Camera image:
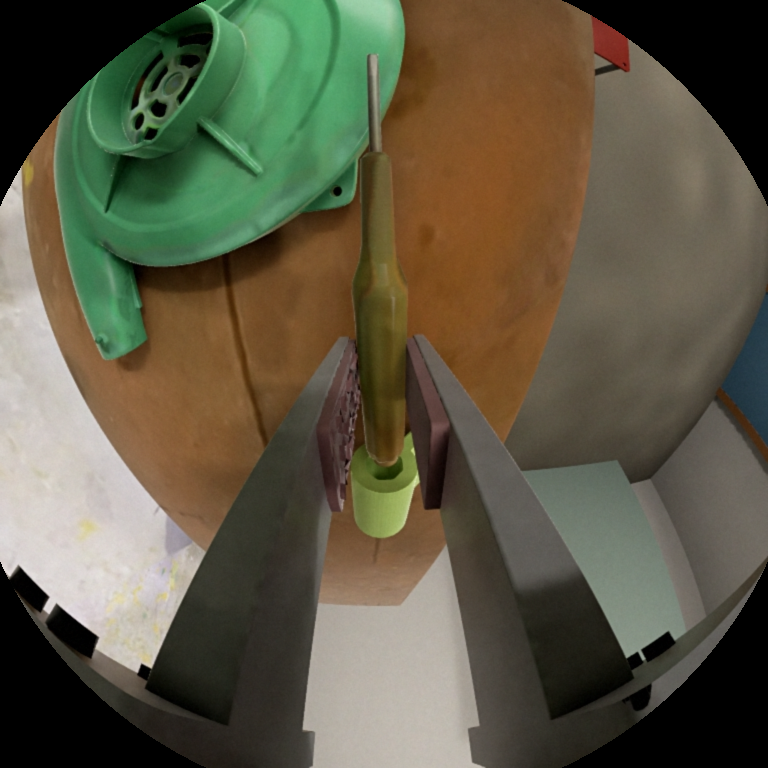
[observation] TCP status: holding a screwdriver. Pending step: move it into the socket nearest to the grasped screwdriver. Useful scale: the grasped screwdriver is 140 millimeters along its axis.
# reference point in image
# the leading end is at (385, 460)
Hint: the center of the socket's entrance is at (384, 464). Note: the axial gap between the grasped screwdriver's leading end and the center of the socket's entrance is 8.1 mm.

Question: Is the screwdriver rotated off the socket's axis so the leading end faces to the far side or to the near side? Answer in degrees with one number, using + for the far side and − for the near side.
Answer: -6

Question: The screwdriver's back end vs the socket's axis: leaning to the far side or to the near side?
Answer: Far side

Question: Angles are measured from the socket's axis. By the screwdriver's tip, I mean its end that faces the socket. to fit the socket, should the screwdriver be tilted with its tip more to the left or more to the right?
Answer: left

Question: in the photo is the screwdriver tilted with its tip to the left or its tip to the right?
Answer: right

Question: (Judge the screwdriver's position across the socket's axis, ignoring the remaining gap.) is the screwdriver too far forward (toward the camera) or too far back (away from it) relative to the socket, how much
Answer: too far forward, 3.7 mm
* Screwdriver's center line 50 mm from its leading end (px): (381, 346)
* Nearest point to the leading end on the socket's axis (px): (385, 453)
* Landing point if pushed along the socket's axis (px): (384, 471)
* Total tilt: 7°
